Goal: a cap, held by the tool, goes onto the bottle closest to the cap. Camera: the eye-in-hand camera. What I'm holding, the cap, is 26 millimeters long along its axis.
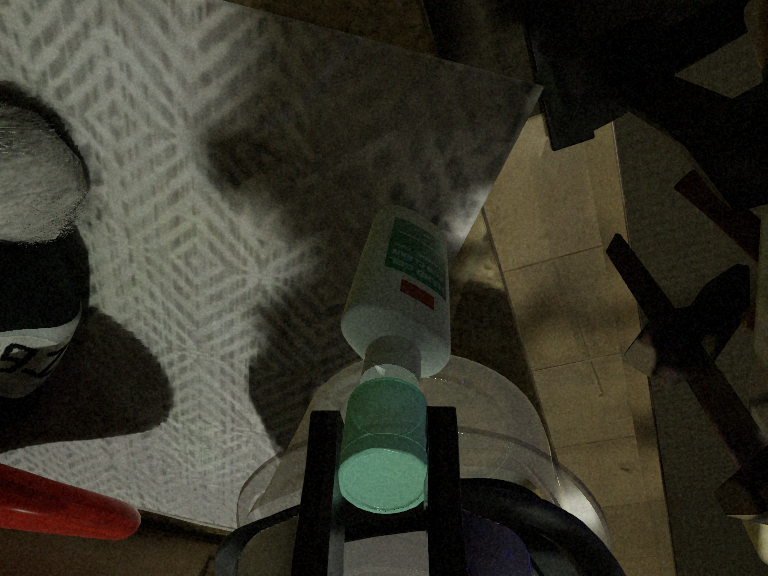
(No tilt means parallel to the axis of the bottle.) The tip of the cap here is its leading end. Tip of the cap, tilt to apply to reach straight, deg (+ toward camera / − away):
5°
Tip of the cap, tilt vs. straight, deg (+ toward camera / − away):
-5°
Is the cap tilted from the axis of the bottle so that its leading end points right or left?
left
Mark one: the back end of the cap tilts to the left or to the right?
right
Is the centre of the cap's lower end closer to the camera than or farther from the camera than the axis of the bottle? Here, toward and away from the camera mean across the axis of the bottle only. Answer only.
farther
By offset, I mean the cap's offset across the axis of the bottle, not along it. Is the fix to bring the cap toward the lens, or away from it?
Toward the lens, 1.8 mm.
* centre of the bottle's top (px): [389, 387]
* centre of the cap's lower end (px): [387, 407]
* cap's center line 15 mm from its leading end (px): [385, 448]
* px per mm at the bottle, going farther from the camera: 2.5
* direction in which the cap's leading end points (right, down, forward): [0.03, -0.46, 0.89]
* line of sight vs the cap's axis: 42°
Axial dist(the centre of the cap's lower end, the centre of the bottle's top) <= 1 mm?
no
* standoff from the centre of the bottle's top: 6.4 mm
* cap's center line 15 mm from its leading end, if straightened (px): [381, 452]
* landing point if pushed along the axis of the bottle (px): [389, 391]
